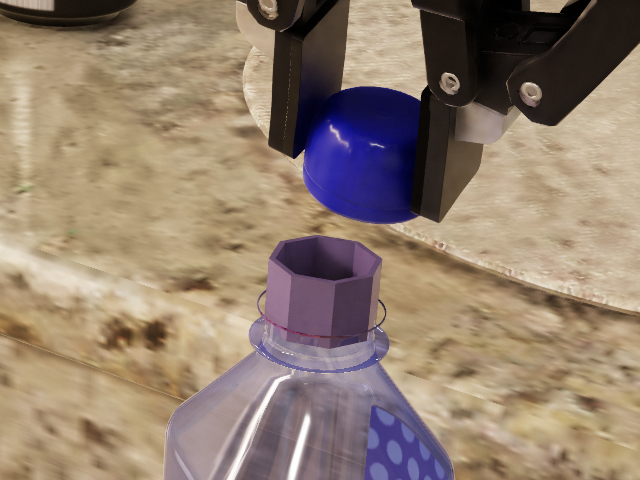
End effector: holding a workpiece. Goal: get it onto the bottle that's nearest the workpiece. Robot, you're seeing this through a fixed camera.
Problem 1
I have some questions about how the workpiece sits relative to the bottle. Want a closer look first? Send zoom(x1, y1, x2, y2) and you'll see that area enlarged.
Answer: zoom(210, 60, 500, 350)
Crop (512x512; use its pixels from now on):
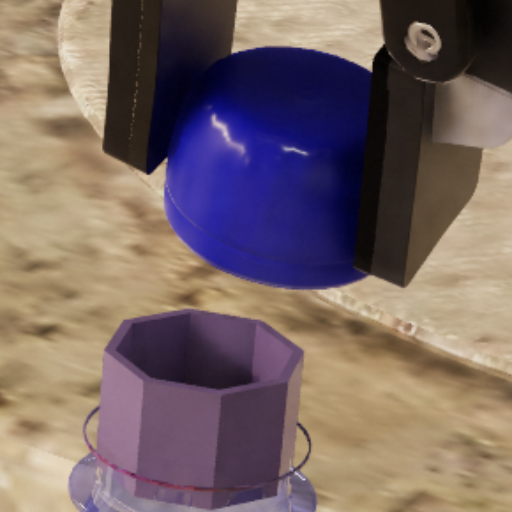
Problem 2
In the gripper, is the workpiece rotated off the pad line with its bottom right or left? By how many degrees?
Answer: 0°
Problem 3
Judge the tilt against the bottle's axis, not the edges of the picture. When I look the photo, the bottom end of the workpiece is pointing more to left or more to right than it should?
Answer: left
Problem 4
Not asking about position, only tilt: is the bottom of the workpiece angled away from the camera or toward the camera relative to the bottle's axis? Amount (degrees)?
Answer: away, 9°
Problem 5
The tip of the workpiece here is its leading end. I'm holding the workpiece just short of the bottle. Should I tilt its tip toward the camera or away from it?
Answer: Toward the camera.
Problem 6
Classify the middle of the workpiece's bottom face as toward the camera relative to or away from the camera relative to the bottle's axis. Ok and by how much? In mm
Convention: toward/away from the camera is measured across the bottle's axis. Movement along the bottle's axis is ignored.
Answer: away, 5.8 mm
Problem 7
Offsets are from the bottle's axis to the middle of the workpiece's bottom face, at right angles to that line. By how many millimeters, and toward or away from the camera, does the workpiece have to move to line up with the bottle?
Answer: 5.8 mm toward the camera.
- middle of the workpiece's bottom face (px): (278, 227)
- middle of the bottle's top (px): (204, 350)
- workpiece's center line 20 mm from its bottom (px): (306, 97)
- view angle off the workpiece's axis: 59°
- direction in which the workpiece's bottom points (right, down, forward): [-0.17, 0.82, 0.54]
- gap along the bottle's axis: 15.9 mm
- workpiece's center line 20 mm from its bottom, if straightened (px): (292, 85)
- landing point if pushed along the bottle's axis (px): (268, 338)
